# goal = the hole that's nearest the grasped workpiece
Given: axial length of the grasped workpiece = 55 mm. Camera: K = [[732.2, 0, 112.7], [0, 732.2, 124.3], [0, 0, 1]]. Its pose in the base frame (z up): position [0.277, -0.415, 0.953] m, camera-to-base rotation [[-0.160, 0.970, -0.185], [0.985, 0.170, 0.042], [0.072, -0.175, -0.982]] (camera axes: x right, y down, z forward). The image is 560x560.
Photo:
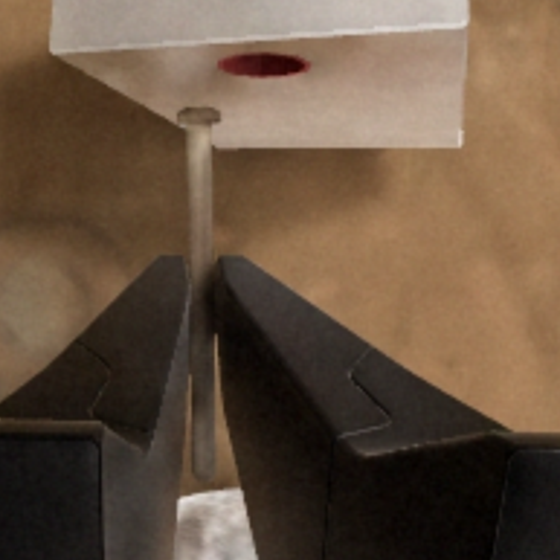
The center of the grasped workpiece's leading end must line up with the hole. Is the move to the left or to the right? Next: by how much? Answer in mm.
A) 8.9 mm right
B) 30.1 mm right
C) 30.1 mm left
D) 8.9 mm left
A

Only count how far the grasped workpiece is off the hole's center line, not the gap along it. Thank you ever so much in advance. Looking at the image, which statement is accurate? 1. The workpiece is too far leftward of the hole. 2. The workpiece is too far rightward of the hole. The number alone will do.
1

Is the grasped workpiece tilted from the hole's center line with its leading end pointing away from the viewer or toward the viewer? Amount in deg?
toward, 10.7°

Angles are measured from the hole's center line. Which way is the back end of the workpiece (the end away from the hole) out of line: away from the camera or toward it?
Away from the camera

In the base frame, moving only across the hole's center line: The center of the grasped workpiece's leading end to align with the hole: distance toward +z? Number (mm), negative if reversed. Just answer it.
8.7

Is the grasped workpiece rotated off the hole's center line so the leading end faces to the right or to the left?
left

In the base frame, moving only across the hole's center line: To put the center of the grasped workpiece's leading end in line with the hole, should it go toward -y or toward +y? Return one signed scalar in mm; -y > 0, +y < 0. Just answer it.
-7.2

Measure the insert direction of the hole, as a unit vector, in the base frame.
[-1.00, -0.10, 0.00]

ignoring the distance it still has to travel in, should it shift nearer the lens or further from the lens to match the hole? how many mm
nearer the lens, 6.9 mm

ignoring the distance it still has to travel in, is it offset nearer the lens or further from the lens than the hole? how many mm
further from the lens, 6.9 mm

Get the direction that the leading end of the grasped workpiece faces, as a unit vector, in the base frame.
[-0.97, -0.18, 0.17]

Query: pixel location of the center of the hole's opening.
(263, 66)

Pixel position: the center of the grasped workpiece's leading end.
(198, 107)

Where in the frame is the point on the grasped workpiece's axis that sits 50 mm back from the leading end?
(203, 443)

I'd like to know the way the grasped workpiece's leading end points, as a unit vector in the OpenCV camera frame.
[-0.01, -1.00, 0.00]

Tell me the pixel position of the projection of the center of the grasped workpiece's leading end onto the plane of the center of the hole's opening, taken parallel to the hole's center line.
(200, 76)

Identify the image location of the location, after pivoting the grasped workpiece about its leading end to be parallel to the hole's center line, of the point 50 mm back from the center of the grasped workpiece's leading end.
(182, 465)
